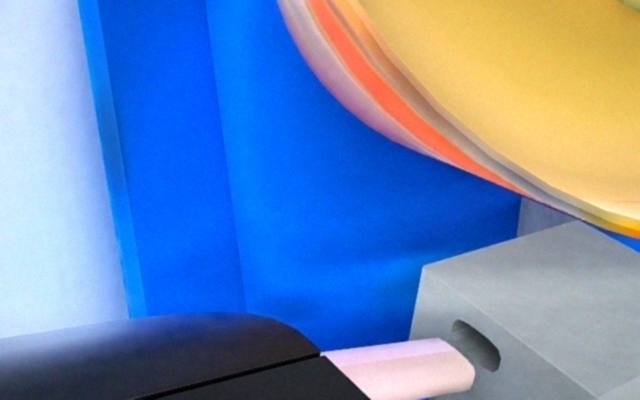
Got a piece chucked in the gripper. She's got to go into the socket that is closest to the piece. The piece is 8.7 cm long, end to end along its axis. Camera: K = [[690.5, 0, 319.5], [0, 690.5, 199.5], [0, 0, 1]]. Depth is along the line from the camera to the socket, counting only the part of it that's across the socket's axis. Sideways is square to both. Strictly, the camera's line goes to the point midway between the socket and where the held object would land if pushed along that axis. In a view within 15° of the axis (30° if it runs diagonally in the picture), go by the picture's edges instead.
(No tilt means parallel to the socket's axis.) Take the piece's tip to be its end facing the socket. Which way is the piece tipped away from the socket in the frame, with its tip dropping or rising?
dropping
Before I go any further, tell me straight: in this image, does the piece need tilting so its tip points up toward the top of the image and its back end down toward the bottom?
Yes
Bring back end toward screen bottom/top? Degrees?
Toward screen bottom, 9.8°
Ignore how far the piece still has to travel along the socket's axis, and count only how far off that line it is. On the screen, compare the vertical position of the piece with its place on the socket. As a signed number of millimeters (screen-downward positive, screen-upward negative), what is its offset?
+1.8 mm
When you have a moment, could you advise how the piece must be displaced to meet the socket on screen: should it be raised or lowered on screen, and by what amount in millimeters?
Raised, 1.8 mm
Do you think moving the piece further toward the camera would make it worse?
Yes
